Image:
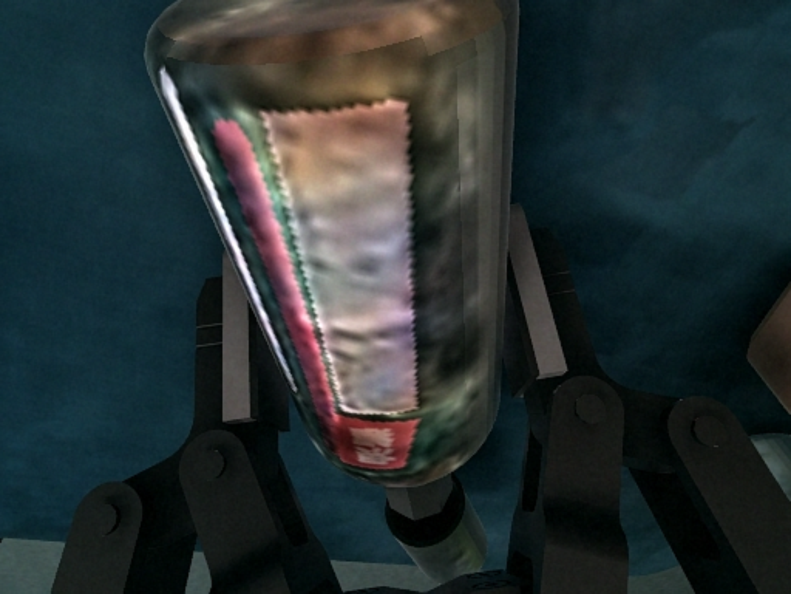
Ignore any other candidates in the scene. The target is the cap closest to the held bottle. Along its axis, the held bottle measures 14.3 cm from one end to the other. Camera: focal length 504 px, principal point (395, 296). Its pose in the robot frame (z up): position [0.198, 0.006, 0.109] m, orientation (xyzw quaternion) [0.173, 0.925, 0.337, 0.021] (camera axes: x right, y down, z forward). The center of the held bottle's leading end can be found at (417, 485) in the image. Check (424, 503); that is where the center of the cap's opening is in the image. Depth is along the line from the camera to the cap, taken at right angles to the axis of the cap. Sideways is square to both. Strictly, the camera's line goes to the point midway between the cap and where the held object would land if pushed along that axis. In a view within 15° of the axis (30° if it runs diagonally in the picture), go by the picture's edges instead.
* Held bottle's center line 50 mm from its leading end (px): (401, 397)
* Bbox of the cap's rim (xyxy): [390, 470, 459, 541]
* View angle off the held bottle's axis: 25.6 degrees
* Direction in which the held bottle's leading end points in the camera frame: [0.11, 0.71, 0.69]
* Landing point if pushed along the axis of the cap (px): (423, 493)

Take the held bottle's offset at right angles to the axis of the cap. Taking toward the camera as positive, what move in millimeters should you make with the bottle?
3 mm

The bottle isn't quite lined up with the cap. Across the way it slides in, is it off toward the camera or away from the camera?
away

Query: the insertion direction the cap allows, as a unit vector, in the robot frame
[0.00, 1.00, 0.00]

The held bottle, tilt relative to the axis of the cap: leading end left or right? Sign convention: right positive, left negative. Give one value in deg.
-9.8

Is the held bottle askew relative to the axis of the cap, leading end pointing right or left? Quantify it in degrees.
Left, 9.8 degrees

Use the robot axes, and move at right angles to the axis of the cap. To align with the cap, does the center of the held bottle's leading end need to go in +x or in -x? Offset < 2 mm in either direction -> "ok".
ok

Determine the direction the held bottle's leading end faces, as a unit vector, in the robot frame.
[0.22, 0.97, -0.08]

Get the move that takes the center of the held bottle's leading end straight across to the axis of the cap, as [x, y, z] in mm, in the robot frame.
[0.0, 0.0, 3.6]

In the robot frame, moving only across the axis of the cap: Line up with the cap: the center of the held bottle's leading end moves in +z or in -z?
+z

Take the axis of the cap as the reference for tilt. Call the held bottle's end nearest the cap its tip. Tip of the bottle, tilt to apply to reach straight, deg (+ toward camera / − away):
9.3°

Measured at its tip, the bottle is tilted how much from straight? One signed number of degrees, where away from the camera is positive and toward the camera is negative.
+9.3°
